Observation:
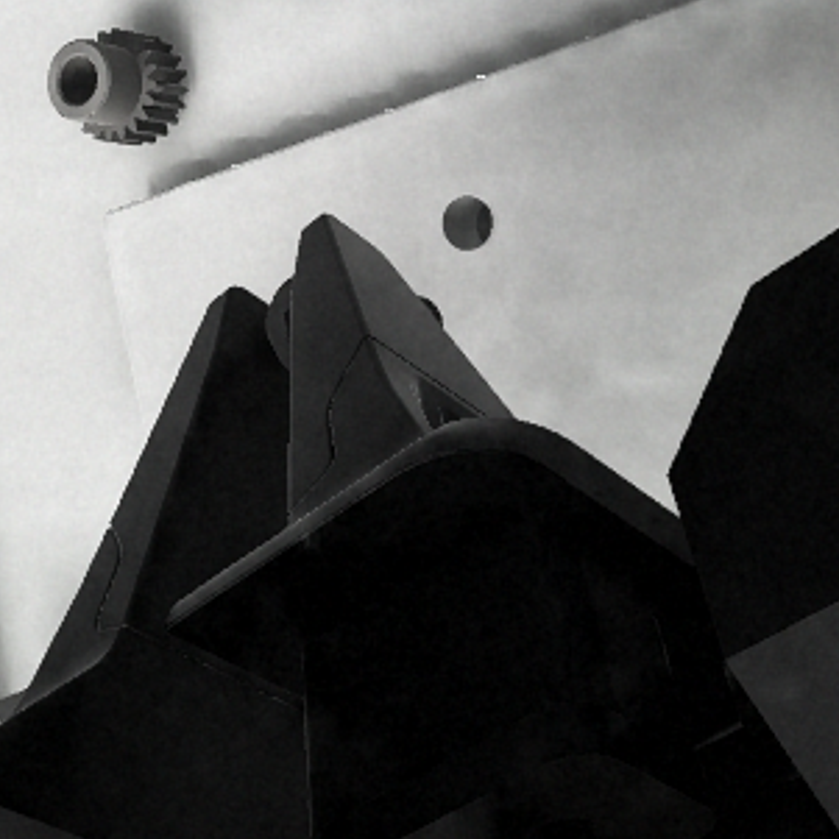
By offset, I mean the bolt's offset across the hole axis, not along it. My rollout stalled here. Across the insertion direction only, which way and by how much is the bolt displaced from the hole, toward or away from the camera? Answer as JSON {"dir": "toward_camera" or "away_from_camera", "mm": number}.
{"dir": "toward_camera", "mm": 10.4}

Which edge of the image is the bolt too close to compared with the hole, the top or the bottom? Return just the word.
bottom
